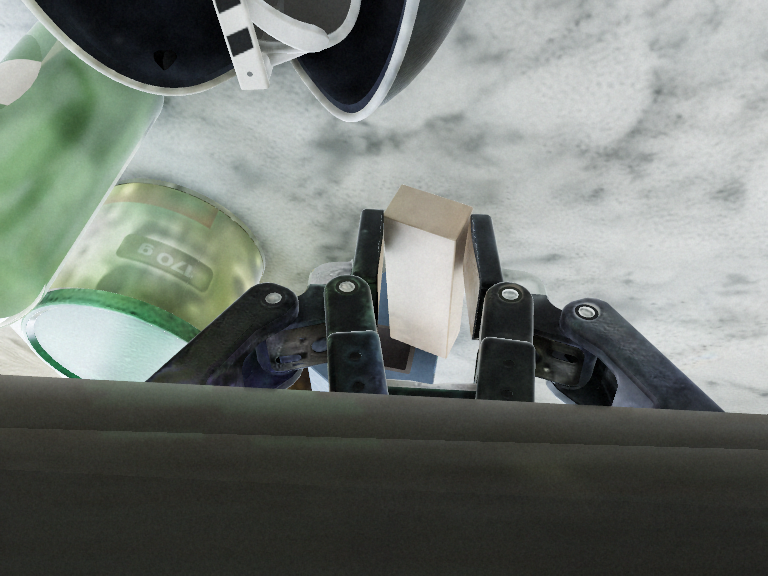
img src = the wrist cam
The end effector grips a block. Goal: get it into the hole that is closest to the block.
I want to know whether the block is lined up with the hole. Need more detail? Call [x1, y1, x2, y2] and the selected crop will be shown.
[270, 160, 530, 420]
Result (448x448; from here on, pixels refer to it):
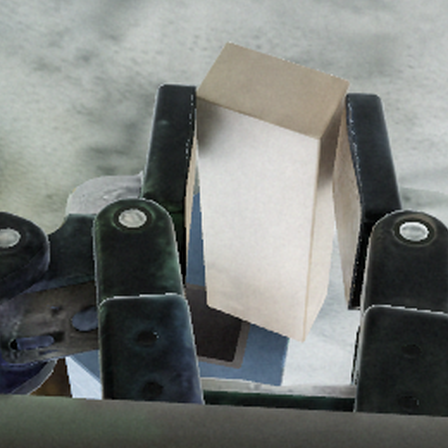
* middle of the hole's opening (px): [183, 319]
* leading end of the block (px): [267, 300]
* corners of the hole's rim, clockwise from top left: [136, 278], [247, 299], [233, 362], [119, 340]
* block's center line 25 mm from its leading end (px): [268, 241]
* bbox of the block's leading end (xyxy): [206, 257, 327, 344]
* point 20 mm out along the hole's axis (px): [184, 275]
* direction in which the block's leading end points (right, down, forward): [0.04, 0.56, 0.83]
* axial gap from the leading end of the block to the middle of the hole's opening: 10.6 mm
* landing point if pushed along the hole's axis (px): [264, 322]
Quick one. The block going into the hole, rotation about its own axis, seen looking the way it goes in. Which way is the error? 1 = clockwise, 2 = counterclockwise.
1
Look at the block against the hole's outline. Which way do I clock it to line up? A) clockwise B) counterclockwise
B
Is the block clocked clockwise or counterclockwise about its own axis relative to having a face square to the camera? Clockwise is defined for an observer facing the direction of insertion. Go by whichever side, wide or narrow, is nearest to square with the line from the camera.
clockwise
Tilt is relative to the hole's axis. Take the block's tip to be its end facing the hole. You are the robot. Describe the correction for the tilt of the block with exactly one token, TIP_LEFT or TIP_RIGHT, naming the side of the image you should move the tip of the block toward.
TIP_LEFT
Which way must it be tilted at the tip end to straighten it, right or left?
left
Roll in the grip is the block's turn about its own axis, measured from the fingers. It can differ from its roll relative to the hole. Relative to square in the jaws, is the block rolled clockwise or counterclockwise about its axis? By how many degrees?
23° clockwise
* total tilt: 3°
